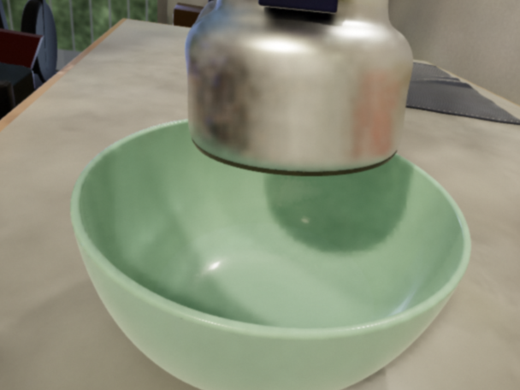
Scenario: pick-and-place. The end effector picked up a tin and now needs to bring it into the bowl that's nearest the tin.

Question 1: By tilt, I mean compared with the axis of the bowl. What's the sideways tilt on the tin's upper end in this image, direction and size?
Left, 6°
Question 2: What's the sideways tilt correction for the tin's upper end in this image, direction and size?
Right, 6°
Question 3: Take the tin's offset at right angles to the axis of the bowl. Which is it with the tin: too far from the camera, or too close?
Too far from the camera, 1.7 mm.
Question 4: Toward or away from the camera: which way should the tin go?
Toward the camera
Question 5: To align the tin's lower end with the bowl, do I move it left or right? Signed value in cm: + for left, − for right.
0.10
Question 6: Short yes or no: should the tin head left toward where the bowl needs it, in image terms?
Yes
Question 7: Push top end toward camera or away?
toward
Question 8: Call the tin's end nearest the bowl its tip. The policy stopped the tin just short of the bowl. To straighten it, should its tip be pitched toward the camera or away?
Its tip should be pitched away from the camera.
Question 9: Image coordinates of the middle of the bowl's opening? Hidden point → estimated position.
(287, 181)
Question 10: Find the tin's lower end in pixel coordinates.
(297, 138)
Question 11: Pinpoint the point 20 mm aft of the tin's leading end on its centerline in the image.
(299, 88)
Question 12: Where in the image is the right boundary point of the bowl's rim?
(455, 207)
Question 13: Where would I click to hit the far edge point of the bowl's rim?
(297, 121)
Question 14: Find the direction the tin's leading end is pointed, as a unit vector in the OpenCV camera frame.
[-0.08, 0.94, 0.32]
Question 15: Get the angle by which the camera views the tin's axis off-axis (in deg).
73
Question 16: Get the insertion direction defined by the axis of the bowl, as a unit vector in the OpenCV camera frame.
[-0.18, 0.90, 0.40]
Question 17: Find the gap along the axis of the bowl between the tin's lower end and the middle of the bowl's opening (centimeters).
1.88
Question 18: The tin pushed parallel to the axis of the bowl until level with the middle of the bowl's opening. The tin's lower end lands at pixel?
(290, 179)
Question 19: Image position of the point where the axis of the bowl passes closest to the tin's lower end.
(294, 139)
